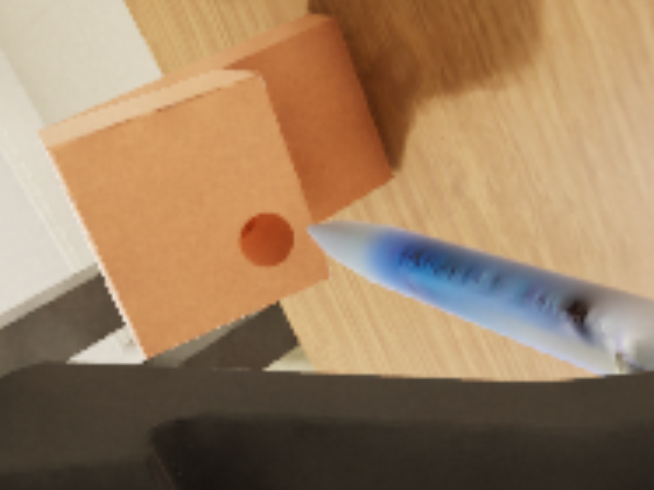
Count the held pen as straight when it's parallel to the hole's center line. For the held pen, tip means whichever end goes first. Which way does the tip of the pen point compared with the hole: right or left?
Left
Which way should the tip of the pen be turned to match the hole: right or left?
Right
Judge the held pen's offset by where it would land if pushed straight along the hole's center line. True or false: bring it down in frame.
True
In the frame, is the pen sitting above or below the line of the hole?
Above
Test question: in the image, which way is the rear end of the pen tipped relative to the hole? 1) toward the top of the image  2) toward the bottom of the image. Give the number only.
1
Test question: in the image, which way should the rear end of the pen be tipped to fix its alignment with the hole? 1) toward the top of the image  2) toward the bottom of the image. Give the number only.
2
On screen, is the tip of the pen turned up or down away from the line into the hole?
down
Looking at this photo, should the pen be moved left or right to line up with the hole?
It should be moved left.
